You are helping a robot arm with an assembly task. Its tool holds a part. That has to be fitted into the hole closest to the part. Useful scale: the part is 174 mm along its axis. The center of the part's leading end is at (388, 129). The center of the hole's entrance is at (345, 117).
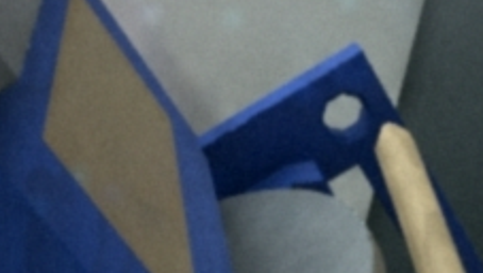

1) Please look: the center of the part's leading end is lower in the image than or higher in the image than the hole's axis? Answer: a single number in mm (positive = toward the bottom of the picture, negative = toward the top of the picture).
-2.0
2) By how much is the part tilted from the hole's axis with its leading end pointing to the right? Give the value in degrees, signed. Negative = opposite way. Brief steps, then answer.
Leading end at (388, 129)
30 mm back along its center line: (422, 221)
If it were straight, that would be at (426, 181)
The difference has a component of 2.9 px to the left
At about 5.07 px/mm, that's 2.9 / 5.07 = 0.6 mm
Its rear end leans asin(0.6 / 30) = 1° that way, so its leading end points to the right
Answer: 1
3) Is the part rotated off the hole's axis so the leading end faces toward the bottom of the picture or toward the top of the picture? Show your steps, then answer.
Leading end at (388, 129)
30 mm back along its center line: (422, 221)
If it were straight, that would be at (426, 181)
The difference has a component of 42.0 px toward the bottom of the picture
At about 4.81 px/mm, that's 42.0 / 4.81 = 8.7 mm
Its rear end leans asin(8.7 / 30) = 17° that way, so its leading end points toward the top of the picture
Answer: up
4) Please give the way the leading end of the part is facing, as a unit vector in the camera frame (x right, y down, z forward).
[-0.25, -0.69, 0.68]
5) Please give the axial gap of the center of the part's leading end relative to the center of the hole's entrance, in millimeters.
15.9 mm
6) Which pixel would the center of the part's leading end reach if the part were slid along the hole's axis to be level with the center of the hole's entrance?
(372, 106)
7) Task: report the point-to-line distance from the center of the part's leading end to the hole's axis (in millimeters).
6.6 mm
